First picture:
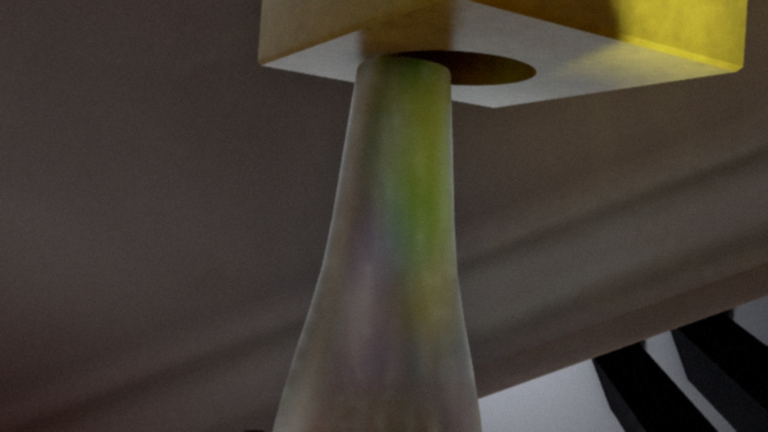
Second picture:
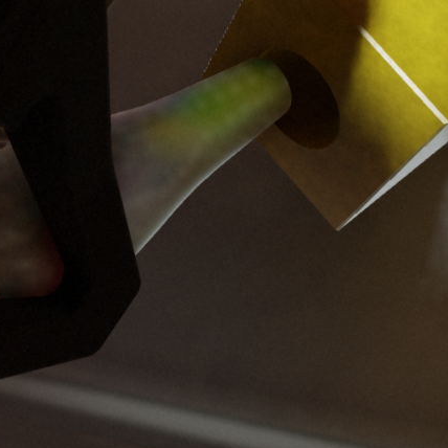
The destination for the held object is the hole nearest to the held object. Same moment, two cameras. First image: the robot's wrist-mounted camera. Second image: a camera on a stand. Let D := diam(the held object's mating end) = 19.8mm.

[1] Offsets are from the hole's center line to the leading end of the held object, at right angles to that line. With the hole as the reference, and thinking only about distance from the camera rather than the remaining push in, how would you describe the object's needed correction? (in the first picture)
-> Further from the camera
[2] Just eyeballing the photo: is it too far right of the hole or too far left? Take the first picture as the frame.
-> It's too far left.
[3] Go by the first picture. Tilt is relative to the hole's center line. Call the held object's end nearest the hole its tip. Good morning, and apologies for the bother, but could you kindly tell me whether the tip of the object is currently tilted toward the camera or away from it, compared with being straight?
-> Away
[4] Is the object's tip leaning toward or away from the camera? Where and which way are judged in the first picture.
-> It's leaning away from the camera.
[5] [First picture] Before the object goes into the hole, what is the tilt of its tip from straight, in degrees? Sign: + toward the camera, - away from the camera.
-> -3°
